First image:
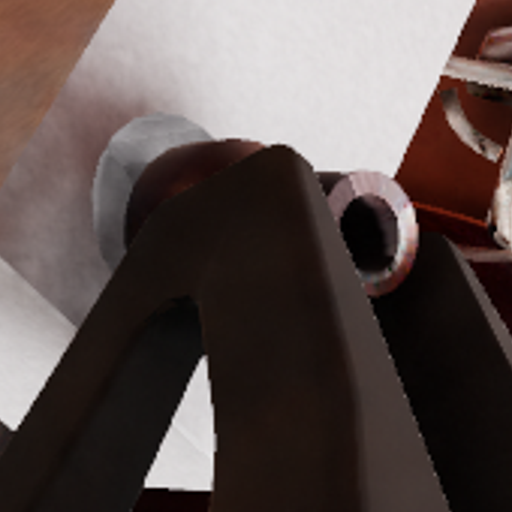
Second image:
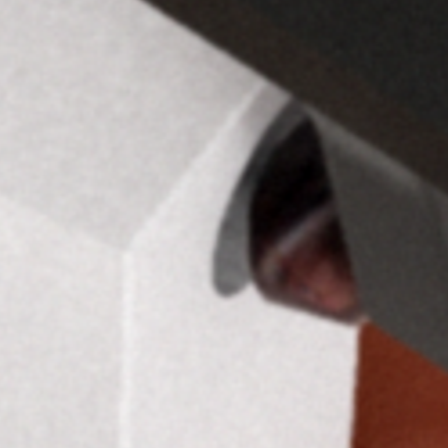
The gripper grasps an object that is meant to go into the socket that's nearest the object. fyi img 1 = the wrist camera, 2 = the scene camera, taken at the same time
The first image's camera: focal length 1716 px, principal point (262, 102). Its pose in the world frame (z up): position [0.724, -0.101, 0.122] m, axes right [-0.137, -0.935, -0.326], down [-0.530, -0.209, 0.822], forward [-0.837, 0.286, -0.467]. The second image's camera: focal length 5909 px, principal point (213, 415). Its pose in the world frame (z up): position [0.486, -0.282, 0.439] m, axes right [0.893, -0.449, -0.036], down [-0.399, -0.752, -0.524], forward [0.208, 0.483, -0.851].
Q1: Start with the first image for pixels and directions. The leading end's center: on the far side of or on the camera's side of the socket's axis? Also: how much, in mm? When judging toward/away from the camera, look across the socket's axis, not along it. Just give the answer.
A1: 0.3 mm to the far side

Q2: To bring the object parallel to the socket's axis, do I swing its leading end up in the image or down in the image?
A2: down

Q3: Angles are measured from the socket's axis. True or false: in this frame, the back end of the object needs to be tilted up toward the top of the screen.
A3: True

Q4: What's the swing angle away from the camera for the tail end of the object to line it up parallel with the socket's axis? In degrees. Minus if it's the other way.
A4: +7

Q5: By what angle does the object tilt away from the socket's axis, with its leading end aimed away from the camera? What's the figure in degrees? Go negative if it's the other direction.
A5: +7

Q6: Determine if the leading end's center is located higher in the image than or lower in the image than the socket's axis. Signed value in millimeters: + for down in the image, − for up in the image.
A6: +1.7
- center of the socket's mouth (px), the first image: (173, 216)
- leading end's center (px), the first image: (190, 233)
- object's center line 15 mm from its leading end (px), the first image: (298, 236)
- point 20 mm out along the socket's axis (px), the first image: (339, 199)
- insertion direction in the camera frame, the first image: [-0.71, 0.11, 0.70]
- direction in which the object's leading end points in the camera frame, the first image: [-0.62, 0.04, 0.79]
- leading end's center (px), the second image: (285, 199)
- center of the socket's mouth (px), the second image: (274, 187)
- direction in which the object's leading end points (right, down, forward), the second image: [-0.88, -0.29, 0.37]
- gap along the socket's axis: 1.7 mm
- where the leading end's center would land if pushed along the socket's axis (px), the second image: (265, 190)
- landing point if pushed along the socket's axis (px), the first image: (177, 234)
